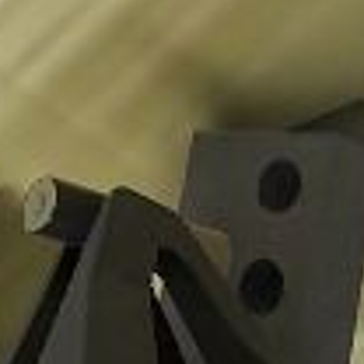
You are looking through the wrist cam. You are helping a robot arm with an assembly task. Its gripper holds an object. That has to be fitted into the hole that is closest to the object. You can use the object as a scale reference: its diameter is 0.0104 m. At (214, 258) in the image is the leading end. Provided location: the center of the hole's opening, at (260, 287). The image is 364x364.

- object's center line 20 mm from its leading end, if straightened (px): (142, 238)
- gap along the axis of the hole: 15.3 mm
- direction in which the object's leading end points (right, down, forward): [0.72, 0.34, 0.61]
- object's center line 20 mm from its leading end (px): (140, 235)

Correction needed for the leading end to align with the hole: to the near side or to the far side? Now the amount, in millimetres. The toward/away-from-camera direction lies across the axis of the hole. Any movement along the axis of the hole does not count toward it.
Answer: 0.2 mm to the near side
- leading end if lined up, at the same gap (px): (211, 274)
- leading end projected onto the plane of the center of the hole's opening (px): (263, 272)
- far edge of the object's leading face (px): (197, 254)

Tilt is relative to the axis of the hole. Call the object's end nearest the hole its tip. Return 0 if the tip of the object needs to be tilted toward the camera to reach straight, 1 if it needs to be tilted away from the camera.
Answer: 1

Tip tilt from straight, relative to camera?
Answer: 2° toward the camera.
